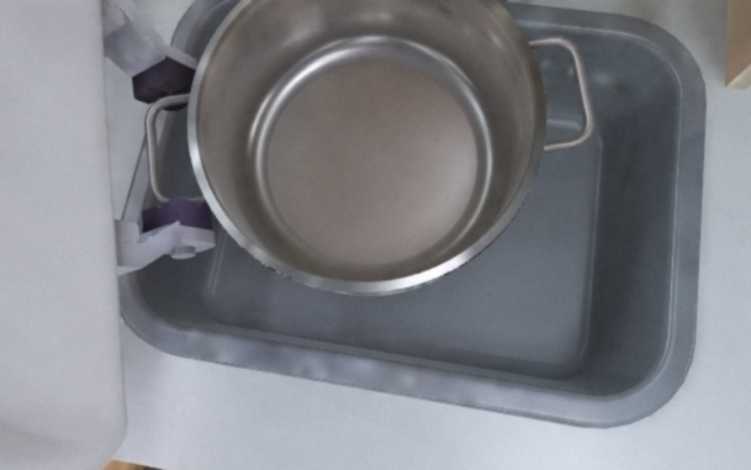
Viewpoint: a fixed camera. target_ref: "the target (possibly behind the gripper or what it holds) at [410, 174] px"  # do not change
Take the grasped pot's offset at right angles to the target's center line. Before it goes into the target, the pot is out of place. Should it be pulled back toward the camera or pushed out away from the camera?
Pulled back

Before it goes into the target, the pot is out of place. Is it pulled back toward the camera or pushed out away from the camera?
Pushed out

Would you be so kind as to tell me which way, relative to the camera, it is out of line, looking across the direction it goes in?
Away from the camera

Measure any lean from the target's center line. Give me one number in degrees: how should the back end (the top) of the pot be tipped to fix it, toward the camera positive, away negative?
-5°

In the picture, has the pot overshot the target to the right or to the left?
It has overshot to the left.
